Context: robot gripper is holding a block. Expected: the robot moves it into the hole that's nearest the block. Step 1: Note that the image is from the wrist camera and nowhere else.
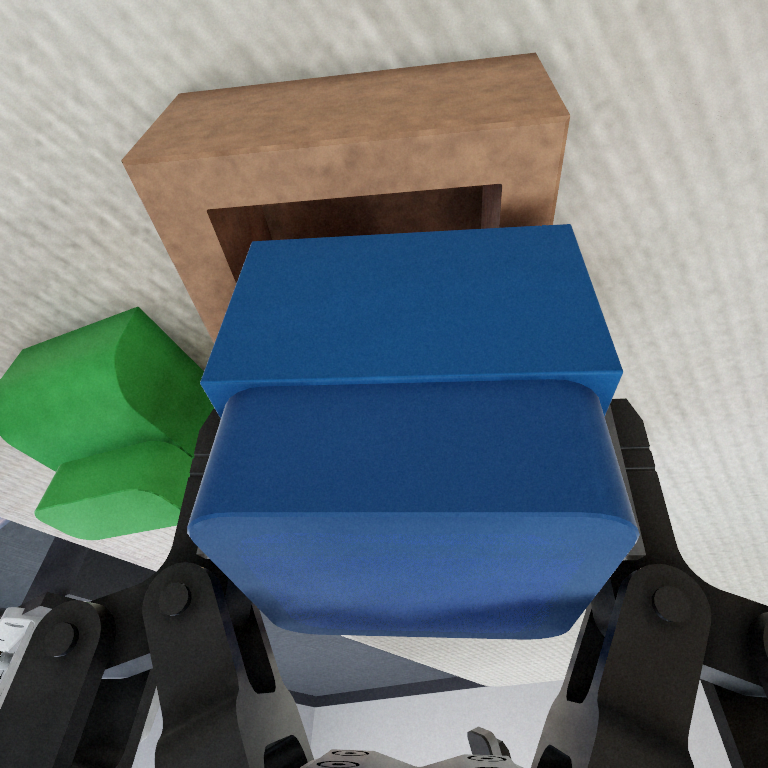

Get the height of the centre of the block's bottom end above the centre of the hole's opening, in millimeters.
12.9
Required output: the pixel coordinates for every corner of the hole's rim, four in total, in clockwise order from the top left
(205, 209), (502, 183), (488, 387), (282, 396)
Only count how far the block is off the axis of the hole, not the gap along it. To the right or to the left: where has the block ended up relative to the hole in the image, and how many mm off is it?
To the right, 11.5 mm
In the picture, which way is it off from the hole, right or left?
right
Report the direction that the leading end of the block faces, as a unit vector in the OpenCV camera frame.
[0.04, -0.77, 0.64]
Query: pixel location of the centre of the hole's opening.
(369, 312)
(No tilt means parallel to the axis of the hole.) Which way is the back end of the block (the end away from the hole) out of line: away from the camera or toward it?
Away from the camera
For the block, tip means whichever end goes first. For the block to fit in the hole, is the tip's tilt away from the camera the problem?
No
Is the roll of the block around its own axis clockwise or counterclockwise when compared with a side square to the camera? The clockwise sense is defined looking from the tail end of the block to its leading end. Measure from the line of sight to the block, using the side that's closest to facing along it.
counterclockwise
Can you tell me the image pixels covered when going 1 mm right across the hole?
3.8
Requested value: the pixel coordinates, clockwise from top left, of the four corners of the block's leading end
(250, 241), (572, 223), (528, 418), (313, 422)
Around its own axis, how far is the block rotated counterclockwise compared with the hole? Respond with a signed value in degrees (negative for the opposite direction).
-1
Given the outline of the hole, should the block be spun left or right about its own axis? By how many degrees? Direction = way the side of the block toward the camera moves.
1° left
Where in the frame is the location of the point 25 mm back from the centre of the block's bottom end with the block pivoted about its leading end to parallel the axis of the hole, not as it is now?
(414, 428)
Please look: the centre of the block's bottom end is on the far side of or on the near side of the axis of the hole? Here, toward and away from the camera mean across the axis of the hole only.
near side
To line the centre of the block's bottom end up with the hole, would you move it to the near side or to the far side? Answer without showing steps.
far side
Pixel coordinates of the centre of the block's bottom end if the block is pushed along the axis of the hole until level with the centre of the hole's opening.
(413, 310)
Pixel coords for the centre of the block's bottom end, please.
(413, 345)
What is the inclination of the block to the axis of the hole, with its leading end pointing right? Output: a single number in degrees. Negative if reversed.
0
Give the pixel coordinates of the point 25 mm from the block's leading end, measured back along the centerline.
(413, 430)
